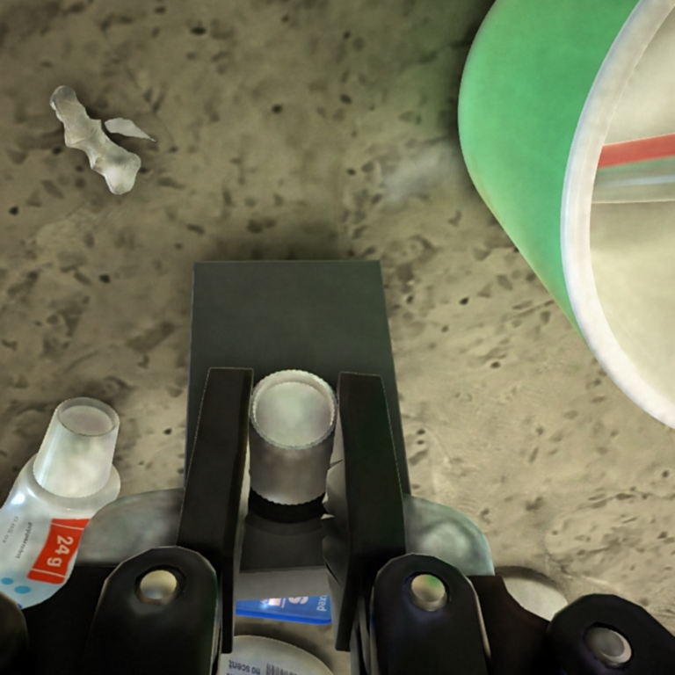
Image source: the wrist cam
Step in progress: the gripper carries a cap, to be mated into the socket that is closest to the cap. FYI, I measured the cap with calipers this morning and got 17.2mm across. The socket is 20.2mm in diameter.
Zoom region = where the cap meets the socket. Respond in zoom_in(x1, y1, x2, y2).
zoom_in(160, 350, 390, 580)
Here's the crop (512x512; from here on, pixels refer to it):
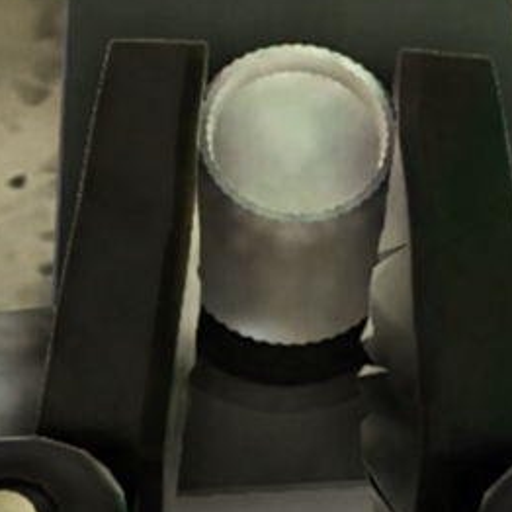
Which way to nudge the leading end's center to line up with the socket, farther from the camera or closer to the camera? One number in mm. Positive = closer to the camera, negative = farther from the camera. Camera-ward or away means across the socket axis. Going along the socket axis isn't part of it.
+0.3
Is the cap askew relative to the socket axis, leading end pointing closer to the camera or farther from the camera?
closer
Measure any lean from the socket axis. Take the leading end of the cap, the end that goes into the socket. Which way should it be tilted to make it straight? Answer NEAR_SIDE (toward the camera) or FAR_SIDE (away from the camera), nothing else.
FAR_SIDE
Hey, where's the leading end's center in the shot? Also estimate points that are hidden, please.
x=289, y=244
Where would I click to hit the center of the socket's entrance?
x=287, y=262
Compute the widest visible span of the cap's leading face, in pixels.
220 px
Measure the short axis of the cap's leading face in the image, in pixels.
199 px
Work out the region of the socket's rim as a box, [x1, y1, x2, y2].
[159, 148, 411, 385]
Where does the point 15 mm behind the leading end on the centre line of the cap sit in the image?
x=297, y=149
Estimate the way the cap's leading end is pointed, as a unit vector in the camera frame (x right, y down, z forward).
[-0.09, 0.59, 0.80]
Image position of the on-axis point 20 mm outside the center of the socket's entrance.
x=294, y=155
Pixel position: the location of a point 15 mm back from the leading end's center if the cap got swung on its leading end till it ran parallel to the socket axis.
x=295, y=163
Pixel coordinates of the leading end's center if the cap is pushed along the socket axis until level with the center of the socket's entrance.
x=288, y=258
